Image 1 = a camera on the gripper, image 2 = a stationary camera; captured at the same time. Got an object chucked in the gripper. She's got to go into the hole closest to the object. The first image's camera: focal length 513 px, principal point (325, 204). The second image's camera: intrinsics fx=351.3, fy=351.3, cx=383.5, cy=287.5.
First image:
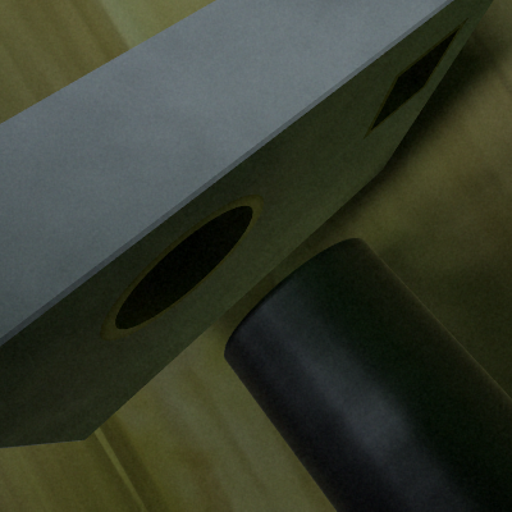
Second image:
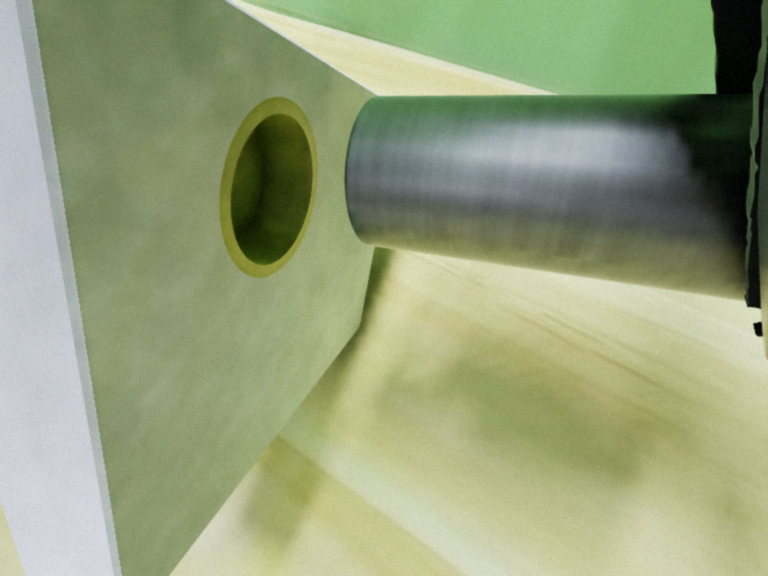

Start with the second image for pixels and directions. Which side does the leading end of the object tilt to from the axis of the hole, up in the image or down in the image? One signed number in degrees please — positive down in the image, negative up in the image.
7
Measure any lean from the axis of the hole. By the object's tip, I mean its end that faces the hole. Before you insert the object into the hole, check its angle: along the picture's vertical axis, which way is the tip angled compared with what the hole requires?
Down
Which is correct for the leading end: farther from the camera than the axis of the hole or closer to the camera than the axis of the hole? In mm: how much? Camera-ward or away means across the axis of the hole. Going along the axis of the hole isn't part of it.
7.6 mm farther
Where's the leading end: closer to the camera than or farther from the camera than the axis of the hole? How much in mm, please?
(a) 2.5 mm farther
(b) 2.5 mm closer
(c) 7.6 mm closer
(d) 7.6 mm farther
d
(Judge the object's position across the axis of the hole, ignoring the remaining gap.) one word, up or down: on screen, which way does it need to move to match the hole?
down
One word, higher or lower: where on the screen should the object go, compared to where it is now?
lower
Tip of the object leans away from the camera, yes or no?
Yes
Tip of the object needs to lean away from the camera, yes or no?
No
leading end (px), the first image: (296, 297)
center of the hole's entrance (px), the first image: (189, 267)
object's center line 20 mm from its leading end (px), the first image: (371, 388)
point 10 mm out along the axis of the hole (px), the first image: (224, 304)
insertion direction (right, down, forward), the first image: [-0.71, -0.69, 0.15]
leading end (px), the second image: (375, 175)
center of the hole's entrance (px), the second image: (278, 194)
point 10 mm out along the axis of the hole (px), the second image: (319, 204)
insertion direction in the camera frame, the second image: [-0.95, -0.27, 0.18]
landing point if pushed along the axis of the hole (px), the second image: (301, 158)
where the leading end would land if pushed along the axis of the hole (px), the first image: (225, 224)
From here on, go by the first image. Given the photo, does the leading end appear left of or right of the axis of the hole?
right
